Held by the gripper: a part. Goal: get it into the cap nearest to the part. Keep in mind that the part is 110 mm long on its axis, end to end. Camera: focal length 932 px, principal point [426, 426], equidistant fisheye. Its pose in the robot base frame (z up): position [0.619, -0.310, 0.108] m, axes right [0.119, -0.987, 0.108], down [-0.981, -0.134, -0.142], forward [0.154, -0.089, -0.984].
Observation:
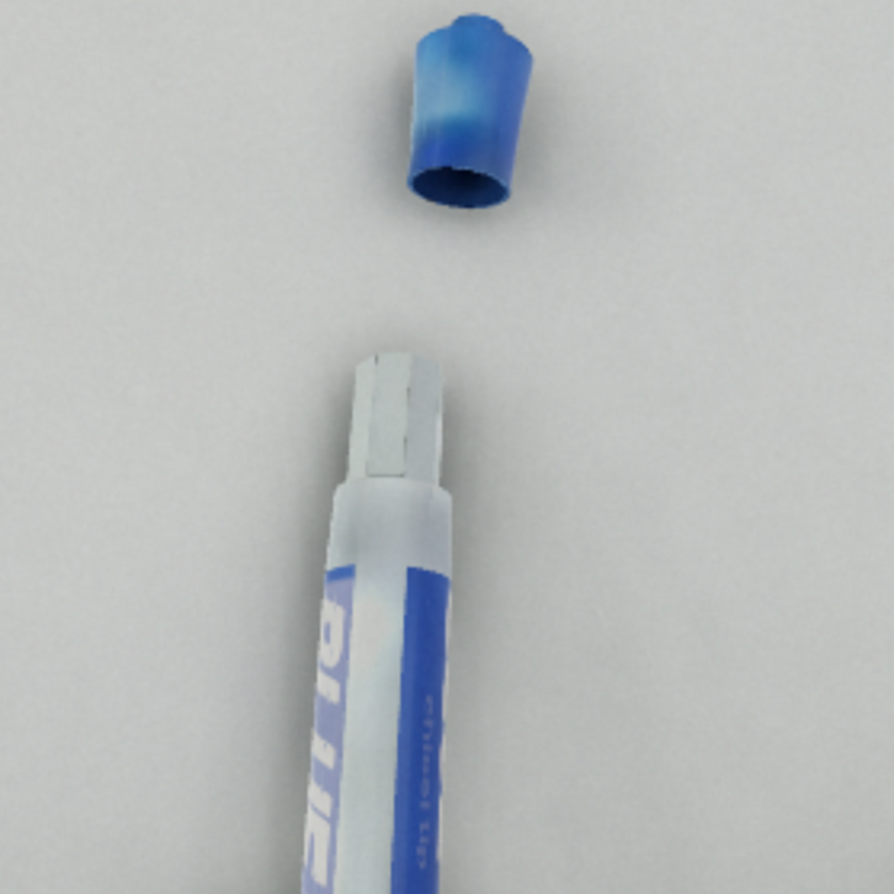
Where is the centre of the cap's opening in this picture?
[458, 188]
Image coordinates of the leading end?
[400, 372]
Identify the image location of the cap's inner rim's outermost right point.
[506, 194]
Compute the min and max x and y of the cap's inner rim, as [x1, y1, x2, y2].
[411, 167, 506, 207]
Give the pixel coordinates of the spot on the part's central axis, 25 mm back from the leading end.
[390, 538]
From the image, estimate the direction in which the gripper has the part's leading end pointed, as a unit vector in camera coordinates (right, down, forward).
[0.05, -0.92, 0.38]
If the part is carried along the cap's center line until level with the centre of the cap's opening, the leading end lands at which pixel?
[424, 192]
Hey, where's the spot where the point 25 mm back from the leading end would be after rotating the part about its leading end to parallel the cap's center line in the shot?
[379, 544]
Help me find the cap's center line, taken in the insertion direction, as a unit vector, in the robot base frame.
[1.00, 0.00, 0.00]
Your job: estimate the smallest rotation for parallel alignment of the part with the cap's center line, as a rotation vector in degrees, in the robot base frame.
[0, -14, -2]
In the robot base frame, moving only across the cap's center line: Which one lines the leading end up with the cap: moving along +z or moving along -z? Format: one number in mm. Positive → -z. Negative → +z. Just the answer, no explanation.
-3.7
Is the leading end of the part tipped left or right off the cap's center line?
left
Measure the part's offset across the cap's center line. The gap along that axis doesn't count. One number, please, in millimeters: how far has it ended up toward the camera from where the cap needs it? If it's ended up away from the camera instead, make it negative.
-3.3 mm
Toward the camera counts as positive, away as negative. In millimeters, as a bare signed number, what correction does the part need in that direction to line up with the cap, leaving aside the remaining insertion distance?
3.3
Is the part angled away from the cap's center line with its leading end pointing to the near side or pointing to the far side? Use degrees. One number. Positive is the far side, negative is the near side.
14
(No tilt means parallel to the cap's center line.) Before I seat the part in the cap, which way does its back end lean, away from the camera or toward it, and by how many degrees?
Toward the camera, by 14 degrees.
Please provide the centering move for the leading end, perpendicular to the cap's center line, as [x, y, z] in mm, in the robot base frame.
[0.0, -4.8, 3.7]
